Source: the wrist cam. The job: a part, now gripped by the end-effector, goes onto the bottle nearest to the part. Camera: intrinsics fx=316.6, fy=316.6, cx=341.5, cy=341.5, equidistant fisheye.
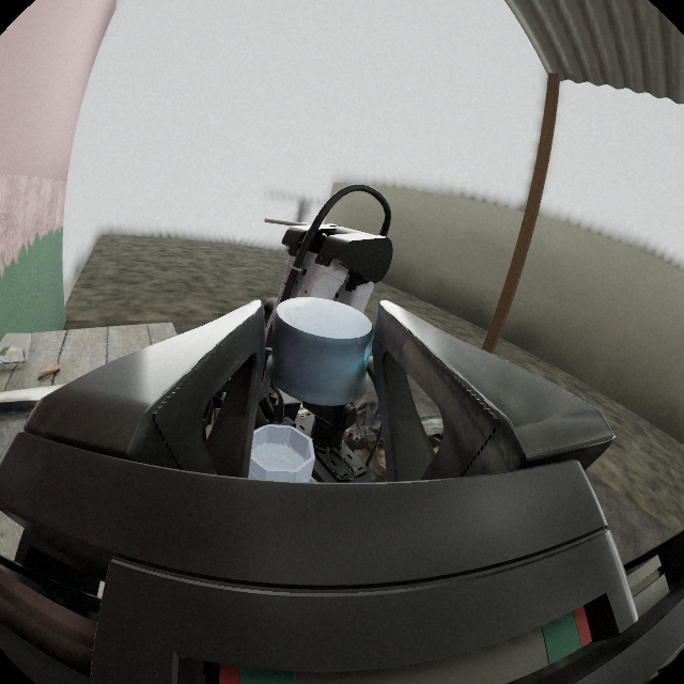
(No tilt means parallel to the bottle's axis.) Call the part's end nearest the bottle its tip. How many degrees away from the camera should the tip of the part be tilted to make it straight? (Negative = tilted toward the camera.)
-5°

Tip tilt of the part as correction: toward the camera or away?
As correction, the tip should be tilted 5° toward the camera.

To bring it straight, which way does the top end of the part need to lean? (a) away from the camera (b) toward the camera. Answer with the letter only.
a

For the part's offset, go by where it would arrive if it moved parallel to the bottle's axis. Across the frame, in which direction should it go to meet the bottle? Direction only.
left

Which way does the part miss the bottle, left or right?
right
